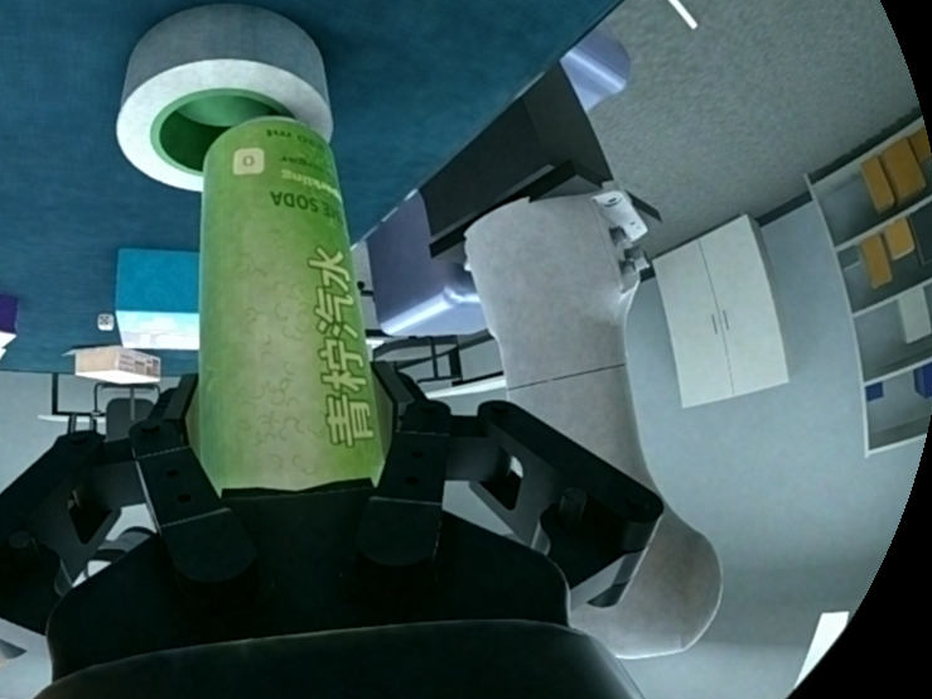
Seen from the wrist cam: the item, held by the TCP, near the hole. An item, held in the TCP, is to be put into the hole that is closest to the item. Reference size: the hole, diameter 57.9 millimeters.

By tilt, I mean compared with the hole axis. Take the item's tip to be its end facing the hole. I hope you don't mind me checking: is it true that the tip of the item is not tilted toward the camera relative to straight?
Yes

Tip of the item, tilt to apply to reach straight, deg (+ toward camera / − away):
10°

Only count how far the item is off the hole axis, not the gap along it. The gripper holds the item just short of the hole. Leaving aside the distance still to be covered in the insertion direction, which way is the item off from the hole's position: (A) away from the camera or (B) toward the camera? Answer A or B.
A

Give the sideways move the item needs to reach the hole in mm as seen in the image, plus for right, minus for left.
-19 mm

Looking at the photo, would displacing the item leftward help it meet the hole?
Yes

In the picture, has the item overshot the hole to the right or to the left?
It has overshot to the right.
